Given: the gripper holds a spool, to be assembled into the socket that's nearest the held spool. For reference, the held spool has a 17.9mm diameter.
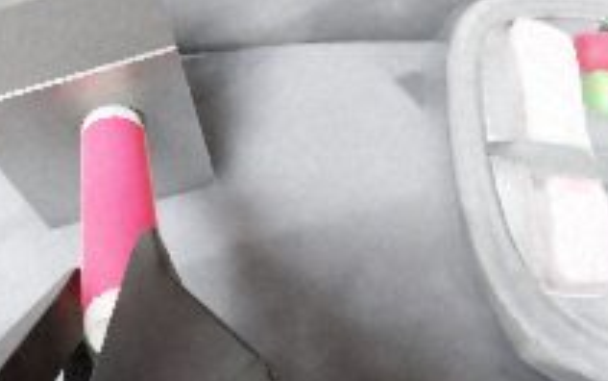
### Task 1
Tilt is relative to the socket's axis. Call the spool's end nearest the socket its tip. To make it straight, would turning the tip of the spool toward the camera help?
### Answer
Yes
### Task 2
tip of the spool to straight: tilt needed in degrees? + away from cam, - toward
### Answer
-17°
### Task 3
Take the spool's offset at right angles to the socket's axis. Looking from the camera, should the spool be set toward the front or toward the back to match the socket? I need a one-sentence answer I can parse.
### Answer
It should be set toward the back.
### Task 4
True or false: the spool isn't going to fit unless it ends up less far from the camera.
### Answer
False
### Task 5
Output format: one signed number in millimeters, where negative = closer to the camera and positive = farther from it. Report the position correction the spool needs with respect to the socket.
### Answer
8.4
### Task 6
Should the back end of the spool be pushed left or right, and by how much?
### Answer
Right, 4°
